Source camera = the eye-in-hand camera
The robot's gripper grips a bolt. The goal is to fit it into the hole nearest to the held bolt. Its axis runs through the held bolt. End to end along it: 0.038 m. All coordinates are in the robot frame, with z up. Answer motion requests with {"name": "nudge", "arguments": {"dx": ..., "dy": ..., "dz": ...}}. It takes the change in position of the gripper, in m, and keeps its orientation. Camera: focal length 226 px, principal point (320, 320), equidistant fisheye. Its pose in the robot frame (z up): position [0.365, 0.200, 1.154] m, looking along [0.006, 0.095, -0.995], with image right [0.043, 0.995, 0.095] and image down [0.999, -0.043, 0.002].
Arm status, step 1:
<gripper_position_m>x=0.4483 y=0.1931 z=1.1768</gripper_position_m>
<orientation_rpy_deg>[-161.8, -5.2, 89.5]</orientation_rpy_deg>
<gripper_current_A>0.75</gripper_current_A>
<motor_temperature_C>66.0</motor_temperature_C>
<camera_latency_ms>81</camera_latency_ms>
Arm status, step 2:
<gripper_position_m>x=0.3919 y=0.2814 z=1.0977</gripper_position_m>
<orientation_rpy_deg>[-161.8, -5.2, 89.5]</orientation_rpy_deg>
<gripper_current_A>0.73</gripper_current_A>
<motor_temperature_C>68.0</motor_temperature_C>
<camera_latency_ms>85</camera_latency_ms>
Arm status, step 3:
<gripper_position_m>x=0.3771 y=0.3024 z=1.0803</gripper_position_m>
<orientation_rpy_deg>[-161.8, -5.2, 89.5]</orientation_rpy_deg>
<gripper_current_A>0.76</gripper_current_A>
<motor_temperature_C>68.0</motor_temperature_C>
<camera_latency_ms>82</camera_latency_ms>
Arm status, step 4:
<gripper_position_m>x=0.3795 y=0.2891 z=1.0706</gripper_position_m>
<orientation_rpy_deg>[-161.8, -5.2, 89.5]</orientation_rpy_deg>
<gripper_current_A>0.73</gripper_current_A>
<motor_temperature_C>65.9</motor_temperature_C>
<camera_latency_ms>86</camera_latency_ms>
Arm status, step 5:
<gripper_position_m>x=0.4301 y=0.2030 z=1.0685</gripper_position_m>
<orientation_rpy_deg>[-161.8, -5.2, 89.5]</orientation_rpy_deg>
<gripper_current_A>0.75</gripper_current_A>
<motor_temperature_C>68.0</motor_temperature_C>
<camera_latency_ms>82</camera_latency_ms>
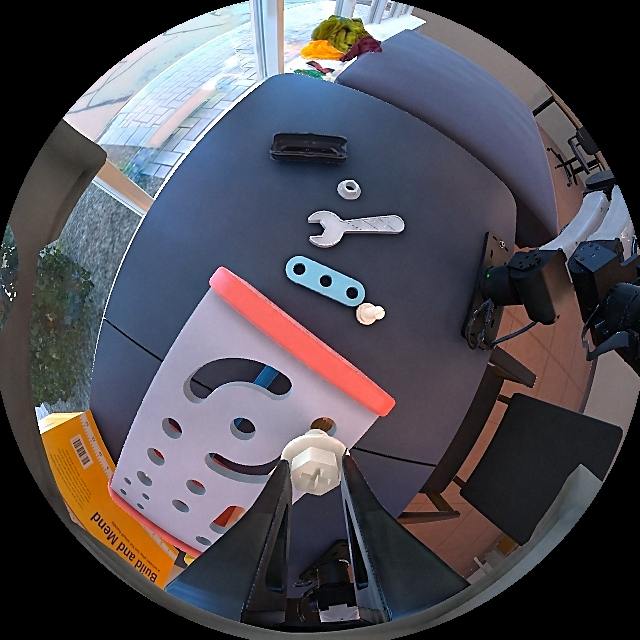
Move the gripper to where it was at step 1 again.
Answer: {"name": "nudge", "arguments": {"dx": 0.0182, "dy": -0.0099, "dz": 0.1083}}
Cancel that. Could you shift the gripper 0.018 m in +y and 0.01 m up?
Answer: {"name": "nudge", "arguments": {"dx": 0.0000, "dy": 0.0180, "dz": 0.0100}}
